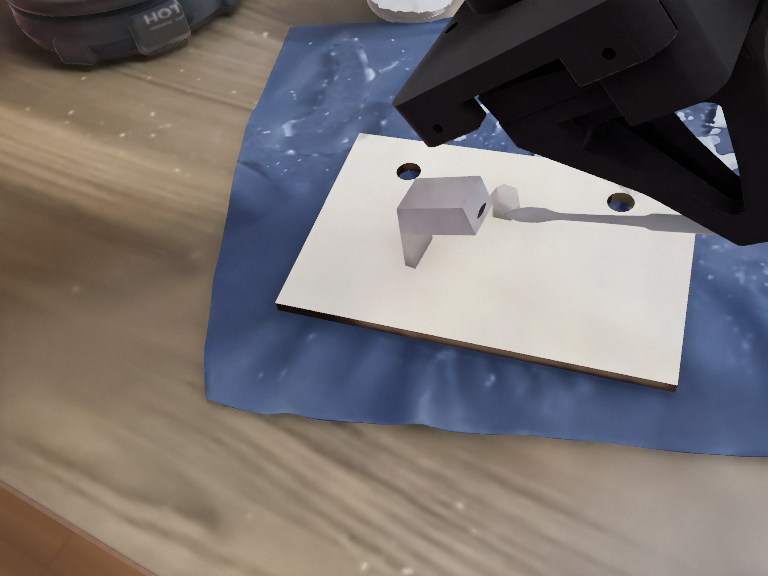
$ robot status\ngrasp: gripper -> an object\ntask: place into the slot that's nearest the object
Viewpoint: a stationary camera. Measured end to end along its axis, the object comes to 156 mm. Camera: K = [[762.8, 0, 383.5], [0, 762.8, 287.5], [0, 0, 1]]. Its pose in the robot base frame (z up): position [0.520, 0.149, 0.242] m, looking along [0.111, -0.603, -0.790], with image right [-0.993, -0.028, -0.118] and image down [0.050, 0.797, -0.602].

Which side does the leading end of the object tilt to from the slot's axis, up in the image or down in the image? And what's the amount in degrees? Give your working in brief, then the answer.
Leading end at (502, 213)
50 mm back along its center line: (650, 222)
If it were straight, that would be at (649, 212)
The difference has a component of 10.8 px down in the image
At about 3.29 px/mm, that's 10.8 / 3.29 = 3.3 mm
Its tail end leans asin(3.3 / 50) = 4° that way, so its leading end points up in the image
Answer: Up, 4°

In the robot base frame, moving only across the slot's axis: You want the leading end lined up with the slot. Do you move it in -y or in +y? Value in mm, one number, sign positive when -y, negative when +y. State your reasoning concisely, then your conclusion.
Move down in the image ≈ -0.9 mm, along [0.05, 0.73, -0.68]
Move away from the camera ≈ 1.9 mm, along [-0.52, -0.56, -0.64]
y: -0.9 × 0.73 + 1.9 × -0.56 = -1.7 mm
Answer: 1.7

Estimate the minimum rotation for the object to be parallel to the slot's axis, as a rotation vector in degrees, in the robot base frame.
[2, 4, 1]

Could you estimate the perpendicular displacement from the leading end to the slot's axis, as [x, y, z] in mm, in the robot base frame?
[-1.1, -1.8, -0.6]

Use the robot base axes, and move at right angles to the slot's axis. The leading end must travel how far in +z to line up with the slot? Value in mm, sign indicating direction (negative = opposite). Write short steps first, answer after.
Move down in the image ≈ -0.9 mm, along [0.05, 0.73, -0.68]
Move away from the camera ≈ 1.9 mm, along [-0.52, -0.56, -0.64]
z: -0.9 × -0.68 + 1.9 × -0.64 = -0.6 mm
Answer: -0.6

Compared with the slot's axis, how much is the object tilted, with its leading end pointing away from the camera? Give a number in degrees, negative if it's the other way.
-2

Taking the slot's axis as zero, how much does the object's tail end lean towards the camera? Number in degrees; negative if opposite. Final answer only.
-2

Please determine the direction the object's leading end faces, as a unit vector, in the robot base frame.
[0.87, -0.41, -0.28]

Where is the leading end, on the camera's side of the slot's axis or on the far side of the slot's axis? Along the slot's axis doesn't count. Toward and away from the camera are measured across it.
Camera's side

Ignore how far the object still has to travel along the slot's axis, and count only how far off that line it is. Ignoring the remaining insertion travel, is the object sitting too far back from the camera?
No.

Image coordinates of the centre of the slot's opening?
(481, 210)

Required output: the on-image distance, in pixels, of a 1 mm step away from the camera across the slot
1.4

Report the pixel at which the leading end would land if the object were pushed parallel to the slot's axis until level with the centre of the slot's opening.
(478, 213)
